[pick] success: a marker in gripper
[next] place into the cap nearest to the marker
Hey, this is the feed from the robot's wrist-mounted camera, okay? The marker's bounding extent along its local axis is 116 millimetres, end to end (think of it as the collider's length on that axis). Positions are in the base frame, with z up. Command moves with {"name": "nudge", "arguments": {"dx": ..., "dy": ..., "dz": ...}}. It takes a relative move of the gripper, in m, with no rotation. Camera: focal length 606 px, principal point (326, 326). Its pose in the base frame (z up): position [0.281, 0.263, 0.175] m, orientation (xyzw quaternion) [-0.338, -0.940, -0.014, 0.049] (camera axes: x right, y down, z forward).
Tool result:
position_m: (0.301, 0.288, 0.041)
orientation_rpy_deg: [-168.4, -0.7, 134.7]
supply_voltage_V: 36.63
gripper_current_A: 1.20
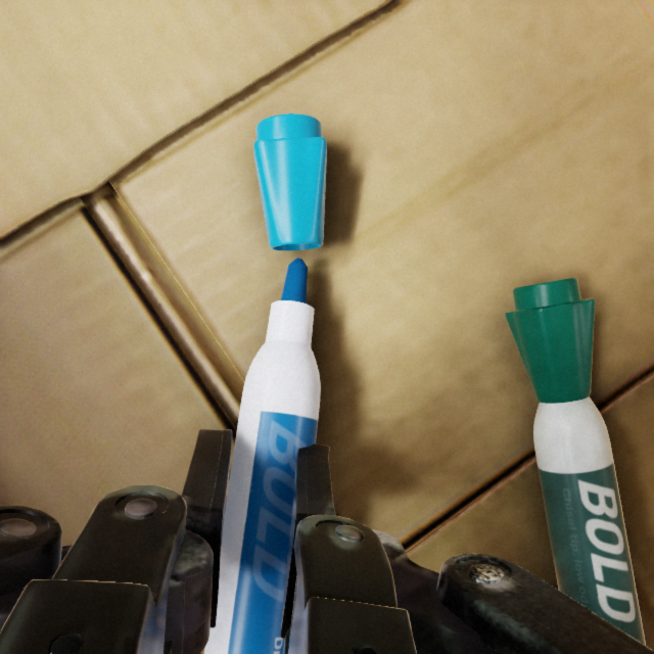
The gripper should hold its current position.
{"name": "nudge", "arguments": {"dx": 0.000, "dy": 0.000, "dz": 0.000}}
